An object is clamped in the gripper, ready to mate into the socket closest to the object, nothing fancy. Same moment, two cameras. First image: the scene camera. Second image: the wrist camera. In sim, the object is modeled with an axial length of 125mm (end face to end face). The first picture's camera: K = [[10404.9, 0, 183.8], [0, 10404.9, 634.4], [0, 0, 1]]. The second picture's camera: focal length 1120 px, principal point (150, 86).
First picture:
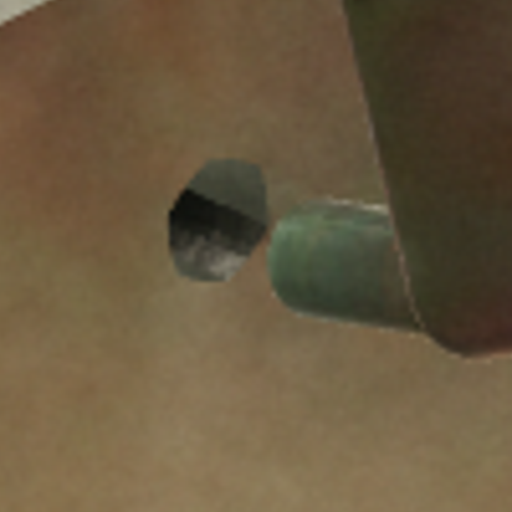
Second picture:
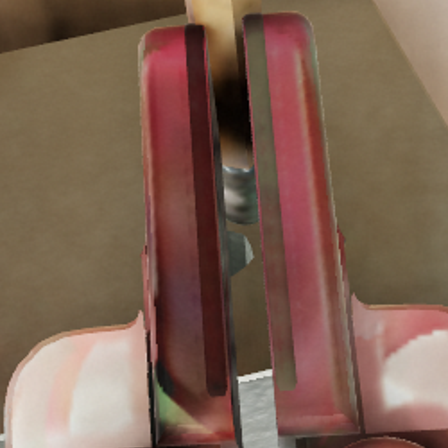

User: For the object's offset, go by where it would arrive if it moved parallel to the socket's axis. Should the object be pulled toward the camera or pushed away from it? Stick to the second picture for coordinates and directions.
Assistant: pushed
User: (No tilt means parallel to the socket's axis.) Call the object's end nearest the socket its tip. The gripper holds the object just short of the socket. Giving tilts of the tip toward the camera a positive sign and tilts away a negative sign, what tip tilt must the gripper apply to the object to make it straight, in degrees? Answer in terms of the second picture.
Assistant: +10°
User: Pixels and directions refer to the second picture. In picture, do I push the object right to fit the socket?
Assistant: No
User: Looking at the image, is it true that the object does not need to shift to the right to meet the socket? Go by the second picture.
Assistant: Yes
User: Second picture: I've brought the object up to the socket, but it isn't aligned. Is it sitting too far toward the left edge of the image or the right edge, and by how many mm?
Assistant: The right edge, 3 mm
